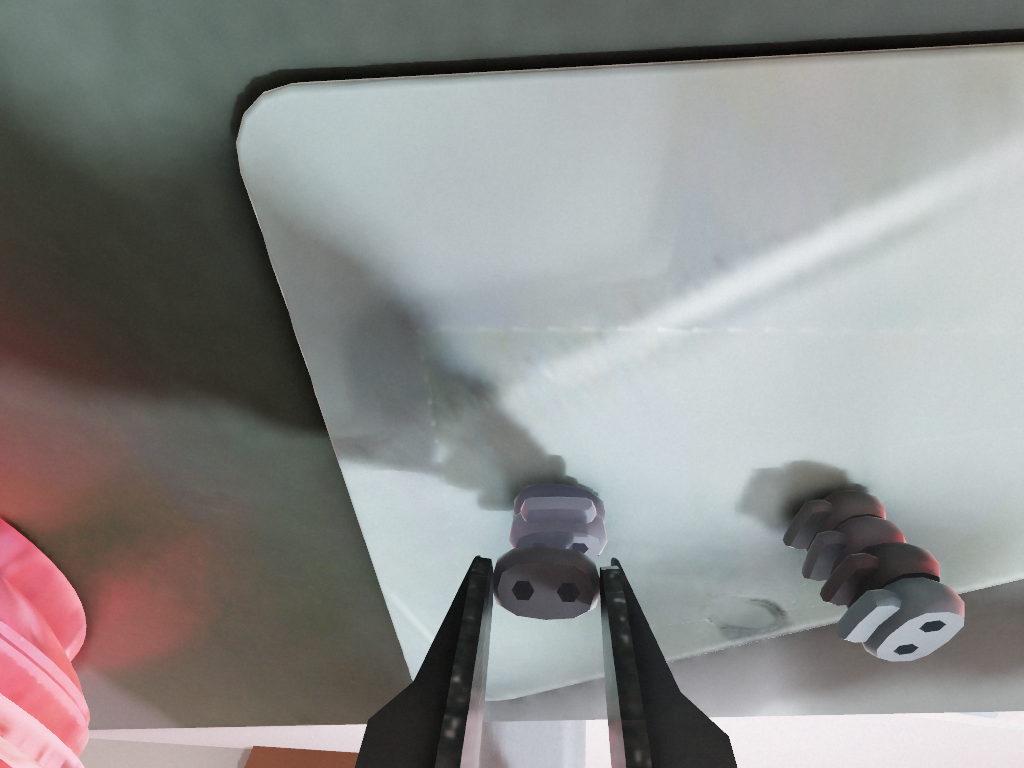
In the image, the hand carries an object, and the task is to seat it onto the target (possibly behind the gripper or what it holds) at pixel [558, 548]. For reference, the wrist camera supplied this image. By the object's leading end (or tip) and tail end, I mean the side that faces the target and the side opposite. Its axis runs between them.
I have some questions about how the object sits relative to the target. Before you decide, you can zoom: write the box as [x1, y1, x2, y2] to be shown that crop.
[430, 490, 660, 720]
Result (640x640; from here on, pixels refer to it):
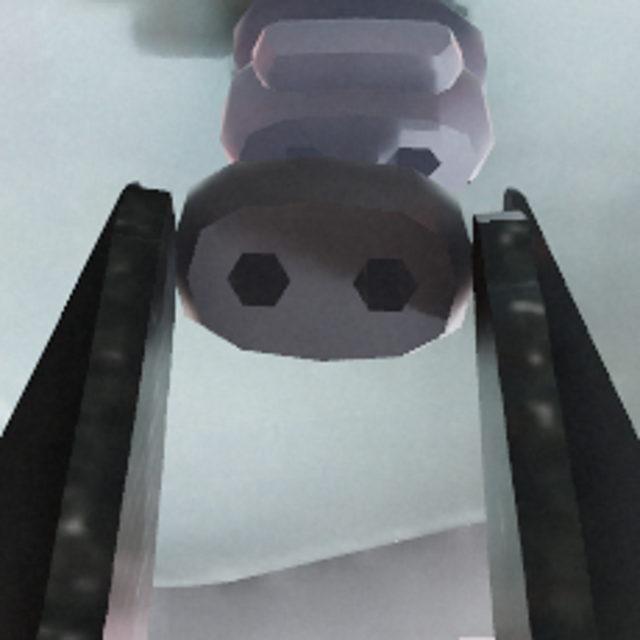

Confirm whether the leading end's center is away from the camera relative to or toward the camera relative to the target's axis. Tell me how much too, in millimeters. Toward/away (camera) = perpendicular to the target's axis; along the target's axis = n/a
0 mm

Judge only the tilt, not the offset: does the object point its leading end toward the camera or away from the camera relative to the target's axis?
away

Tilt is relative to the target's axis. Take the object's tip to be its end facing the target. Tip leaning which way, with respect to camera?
Away from the camera.

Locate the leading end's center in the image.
[322, 231]

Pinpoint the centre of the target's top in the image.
[358, 162]

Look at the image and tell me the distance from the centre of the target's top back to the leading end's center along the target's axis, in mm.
6

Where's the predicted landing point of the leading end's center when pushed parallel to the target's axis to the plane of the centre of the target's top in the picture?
[320, 160]

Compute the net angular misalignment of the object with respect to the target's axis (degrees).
28
